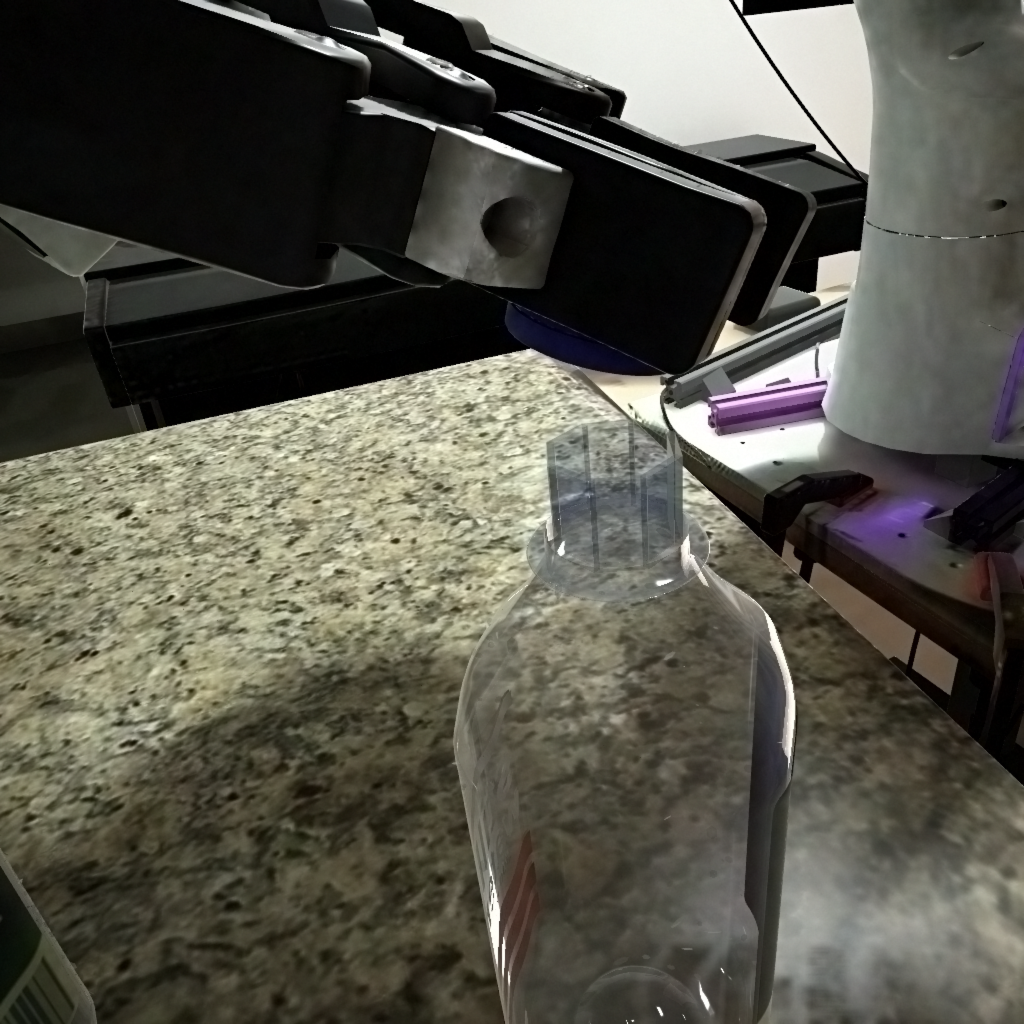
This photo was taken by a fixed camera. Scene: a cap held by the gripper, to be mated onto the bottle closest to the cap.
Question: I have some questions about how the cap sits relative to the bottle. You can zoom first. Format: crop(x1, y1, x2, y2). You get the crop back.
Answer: crop(470, 240, 760, 530)
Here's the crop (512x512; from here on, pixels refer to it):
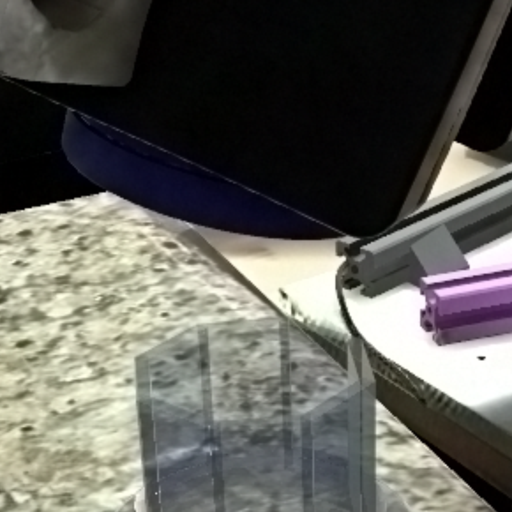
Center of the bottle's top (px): (251, 369)
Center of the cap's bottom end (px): (220, 175)
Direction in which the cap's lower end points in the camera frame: [-0.19, 0.85, 0.49]
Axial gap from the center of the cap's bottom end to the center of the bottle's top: 19.2 mm
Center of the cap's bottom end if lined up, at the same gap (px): (242, 177)

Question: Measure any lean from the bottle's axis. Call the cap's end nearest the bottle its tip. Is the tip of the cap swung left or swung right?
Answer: It's swung left.

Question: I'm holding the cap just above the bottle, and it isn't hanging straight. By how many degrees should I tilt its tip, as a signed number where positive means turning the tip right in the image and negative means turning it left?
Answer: 16.5°

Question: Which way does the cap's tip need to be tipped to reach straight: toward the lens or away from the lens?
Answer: Away from the lens, by 1.7°.

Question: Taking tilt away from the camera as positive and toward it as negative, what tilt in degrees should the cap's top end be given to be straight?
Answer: -1.7°
